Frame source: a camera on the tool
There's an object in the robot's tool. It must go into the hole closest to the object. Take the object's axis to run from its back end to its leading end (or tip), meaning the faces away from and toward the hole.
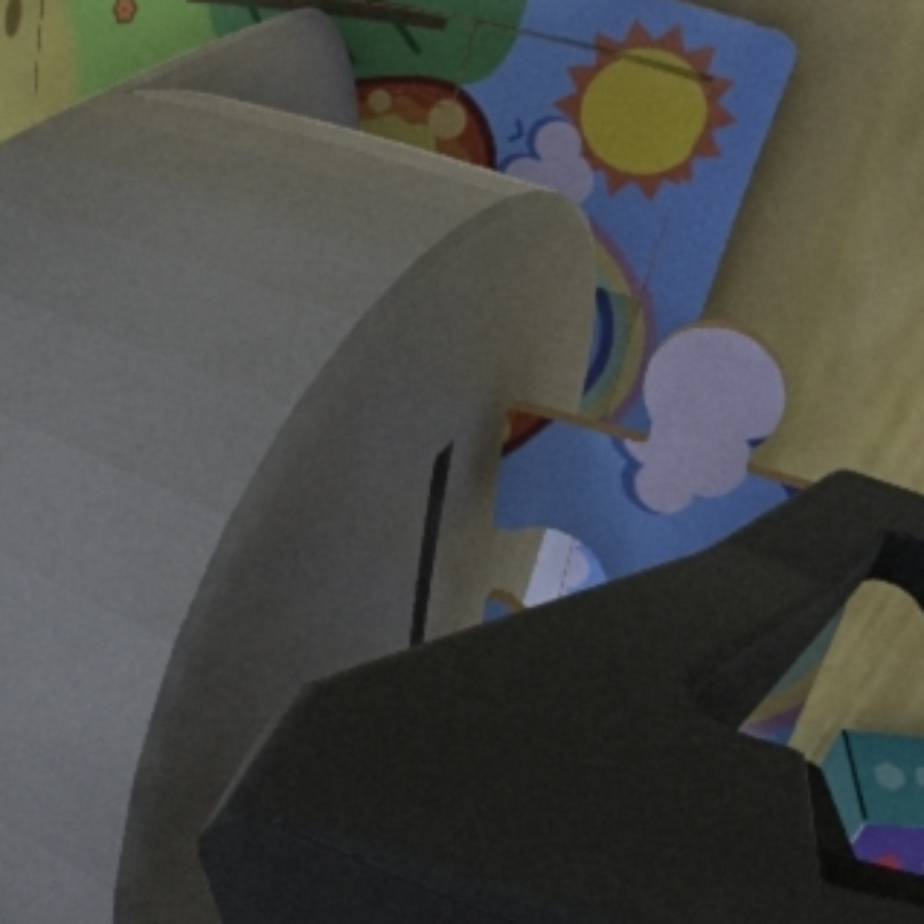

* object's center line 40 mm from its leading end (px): (808, 645)

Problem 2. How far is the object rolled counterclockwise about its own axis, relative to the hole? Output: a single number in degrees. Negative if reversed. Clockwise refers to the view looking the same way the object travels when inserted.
-0.3

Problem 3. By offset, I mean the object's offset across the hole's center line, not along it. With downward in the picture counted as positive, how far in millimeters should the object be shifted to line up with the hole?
+20.1 mm

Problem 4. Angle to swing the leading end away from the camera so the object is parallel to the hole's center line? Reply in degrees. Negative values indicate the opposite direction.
-1.1
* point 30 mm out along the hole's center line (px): (636, 792)
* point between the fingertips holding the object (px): (823, 639)
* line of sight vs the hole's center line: 76.9 degrees

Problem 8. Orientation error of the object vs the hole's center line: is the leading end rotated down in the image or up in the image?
down
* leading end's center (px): (490, 557)
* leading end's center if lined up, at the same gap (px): (434, 713)
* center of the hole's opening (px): (410, 703)
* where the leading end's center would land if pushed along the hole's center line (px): (465, 547)
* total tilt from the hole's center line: 5.6 degrees
